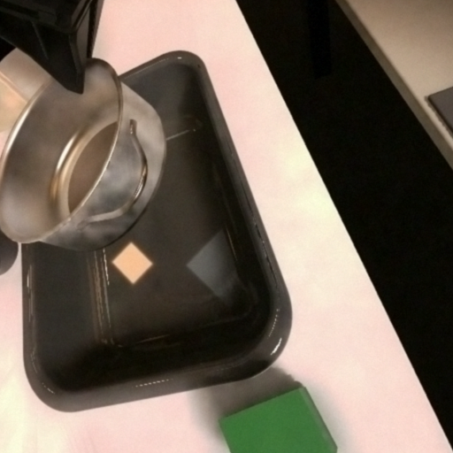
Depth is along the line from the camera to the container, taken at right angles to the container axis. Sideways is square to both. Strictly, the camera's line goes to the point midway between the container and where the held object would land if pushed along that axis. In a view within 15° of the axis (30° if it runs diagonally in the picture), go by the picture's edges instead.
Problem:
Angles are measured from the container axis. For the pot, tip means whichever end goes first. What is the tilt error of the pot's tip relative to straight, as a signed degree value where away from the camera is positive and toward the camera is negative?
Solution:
-13°
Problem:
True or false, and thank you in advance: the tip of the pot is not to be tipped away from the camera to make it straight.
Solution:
False
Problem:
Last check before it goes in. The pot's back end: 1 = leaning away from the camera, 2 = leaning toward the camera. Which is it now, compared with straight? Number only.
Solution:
1
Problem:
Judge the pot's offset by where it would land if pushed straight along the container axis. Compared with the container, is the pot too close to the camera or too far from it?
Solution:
Too far
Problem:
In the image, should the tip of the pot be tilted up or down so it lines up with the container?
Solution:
down
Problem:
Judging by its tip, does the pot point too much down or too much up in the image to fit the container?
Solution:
up
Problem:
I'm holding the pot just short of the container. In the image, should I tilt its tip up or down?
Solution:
Down
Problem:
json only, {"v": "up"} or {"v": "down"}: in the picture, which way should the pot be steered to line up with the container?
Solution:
{"v": "down"}
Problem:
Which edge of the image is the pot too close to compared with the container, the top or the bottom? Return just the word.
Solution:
top
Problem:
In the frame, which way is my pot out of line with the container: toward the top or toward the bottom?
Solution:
top
